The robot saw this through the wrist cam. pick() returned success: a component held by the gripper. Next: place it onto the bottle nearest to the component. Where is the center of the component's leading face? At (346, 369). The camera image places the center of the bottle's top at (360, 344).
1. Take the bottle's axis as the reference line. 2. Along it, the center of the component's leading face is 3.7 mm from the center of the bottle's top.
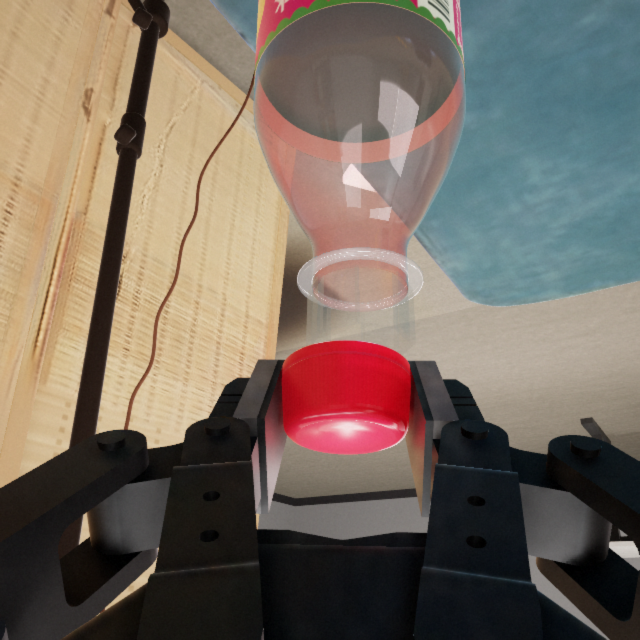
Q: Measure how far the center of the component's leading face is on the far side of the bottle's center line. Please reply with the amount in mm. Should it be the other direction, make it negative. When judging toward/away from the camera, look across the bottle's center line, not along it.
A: 6.9
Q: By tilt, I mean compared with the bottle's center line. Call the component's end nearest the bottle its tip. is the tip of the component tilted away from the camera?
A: yes
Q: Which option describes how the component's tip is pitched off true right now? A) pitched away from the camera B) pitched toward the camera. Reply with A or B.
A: A
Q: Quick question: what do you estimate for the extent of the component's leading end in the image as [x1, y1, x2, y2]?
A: [282, 339, 410, 394]
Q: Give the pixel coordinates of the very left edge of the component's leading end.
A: (282, 369)
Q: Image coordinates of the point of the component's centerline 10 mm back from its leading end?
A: (345, 406)
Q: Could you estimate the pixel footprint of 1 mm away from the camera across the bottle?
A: 1.6
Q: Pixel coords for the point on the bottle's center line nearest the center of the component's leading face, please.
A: (360, 359)
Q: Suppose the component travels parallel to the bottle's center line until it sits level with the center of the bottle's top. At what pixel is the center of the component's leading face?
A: (346, 355)
